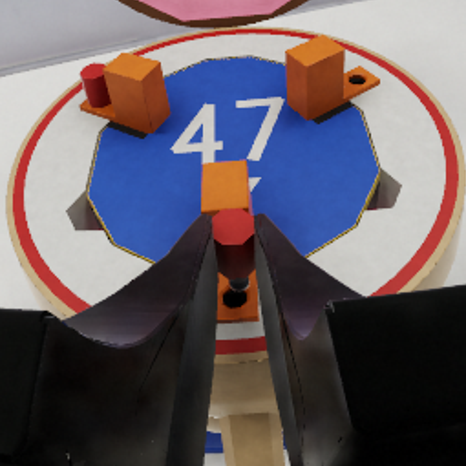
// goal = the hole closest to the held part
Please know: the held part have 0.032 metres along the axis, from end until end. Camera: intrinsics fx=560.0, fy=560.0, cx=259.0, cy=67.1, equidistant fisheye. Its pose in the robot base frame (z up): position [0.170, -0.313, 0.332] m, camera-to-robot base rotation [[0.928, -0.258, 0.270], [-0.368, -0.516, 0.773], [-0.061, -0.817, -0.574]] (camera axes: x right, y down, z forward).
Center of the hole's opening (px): [234, 296]
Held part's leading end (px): [240, 288]
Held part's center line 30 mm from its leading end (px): [232, 229]
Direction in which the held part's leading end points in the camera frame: [0.04, 0.81, 0.59]
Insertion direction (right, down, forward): [0.06, 0.82, 0.57]
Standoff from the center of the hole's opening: 0.48 cm
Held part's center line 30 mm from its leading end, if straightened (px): [230, 227]
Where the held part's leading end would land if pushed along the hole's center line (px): [241, 297]
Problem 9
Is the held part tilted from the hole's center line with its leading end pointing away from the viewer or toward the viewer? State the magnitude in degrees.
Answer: Away, 1 deg
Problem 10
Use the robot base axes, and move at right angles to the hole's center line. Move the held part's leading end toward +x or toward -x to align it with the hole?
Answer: -x
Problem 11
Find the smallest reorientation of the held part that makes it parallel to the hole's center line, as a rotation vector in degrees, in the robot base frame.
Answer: [-1, -1, 0]
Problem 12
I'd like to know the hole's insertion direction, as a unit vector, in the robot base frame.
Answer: [0.00, 0.00, -1.00]
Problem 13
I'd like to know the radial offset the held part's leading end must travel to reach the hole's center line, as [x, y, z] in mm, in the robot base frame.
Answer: [-1.9, 1.1, 0.0]
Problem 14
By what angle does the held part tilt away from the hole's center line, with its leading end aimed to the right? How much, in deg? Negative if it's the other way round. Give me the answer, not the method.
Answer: -1
